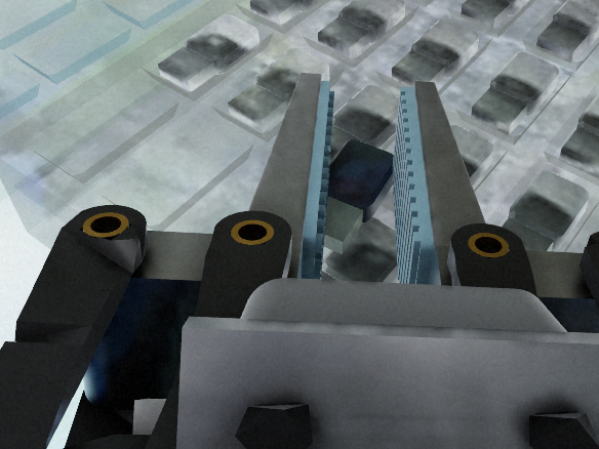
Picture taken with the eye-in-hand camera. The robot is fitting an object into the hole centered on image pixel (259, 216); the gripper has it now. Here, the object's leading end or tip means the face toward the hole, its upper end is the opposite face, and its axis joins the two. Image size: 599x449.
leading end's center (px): (347, 204)
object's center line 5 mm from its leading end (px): (348, 189)
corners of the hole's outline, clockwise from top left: (176, 244), (276, 156), (337, 190), (240, 286)
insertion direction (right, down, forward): [-0.04, 0.71, 0.71]
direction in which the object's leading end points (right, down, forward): [-0.10, 0.71, 0.69]
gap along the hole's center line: 5.5 mm
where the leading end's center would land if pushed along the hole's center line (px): (347, 219)
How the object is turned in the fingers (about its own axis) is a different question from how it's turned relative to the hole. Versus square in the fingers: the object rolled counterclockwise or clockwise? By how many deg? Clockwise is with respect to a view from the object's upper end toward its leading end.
clockwise, 25 degrees
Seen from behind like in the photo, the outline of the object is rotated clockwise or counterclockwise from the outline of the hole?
counterclockwise
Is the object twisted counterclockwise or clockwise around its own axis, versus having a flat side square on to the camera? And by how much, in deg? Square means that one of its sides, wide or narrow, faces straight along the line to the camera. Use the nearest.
clockwise, 24 degrees
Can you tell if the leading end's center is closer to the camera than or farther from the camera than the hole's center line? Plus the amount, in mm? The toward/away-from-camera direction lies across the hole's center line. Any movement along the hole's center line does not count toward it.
closer, 3.7 mm
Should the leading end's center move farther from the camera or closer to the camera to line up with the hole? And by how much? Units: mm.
farther, 3.7 mm
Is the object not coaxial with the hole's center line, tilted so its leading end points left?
yes
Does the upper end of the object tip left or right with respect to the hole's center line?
right
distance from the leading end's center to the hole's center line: 20.9 mm
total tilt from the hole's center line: 4 degrees
